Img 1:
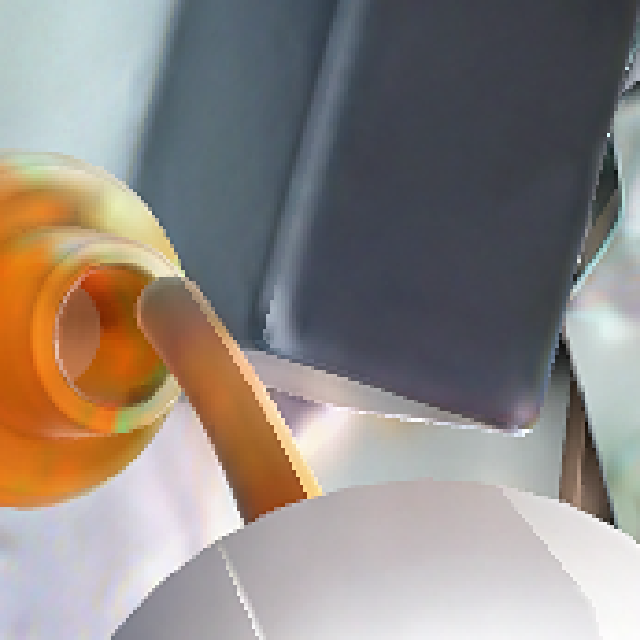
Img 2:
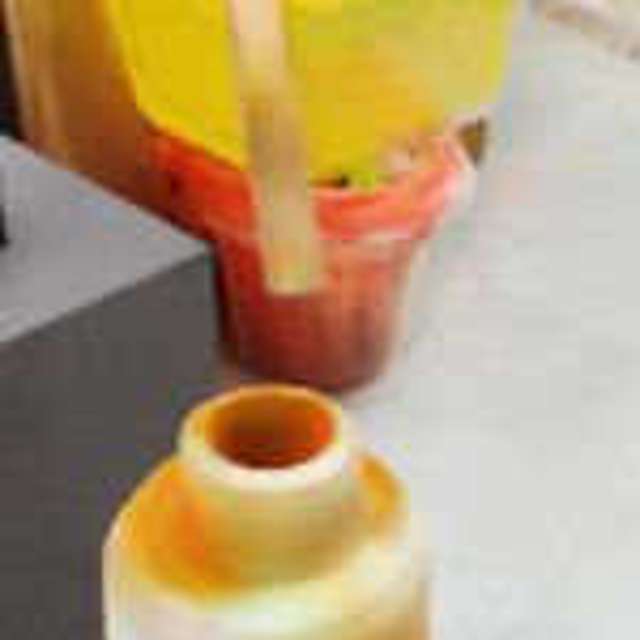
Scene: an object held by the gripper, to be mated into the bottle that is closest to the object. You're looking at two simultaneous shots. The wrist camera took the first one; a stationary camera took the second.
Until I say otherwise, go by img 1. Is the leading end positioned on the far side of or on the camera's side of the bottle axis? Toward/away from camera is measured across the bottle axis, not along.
camera's side
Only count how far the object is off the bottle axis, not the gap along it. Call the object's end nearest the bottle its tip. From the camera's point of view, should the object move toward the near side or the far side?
Toward the far side.
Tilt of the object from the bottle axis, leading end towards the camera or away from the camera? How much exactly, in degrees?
21 degrees away
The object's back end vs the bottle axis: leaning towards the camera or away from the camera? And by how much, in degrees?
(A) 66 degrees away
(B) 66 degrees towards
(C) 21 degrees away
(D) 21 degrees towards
D
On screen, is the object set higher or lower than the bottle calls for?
higher
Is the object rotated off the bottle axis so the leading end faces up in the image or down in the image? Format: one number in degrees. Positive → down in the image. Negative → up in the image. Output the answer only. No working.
-16
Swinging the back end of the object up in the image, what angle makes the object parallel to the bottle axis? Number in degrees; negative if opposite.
16
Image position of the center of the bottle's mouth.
(117, 335)
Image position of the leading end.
(169, 307)
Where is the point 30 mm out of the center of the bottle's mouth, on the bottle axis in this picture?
(277, 346)
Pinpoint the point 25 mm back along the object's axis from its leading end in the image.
(212, 388)
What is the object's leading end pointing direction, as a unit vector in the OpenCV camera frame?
[-0.01, -0.27, 0.96]
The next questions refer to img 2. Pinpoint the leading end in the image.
(299, 294)
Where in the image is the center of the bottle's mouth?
(271, 431)
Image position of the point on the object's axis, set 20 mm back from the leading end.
(253, 120)
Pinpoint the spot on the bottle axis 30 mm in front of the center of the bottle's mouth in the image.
(266, 215)
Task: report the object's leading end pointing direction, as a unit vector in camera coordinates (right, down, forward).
[0.17, 0.93, 0.34]
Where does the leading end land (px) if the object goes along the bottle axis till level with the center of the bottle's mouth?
(299, 411)
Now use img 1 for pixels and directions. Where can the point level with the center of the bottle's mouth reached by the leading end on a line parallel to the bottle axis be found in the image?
(84, 304)
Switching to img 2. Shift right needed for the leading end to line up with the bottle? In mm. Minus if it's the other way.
-3.5
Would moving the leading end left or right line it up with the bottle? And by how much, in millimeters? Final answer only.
3.5 mm left
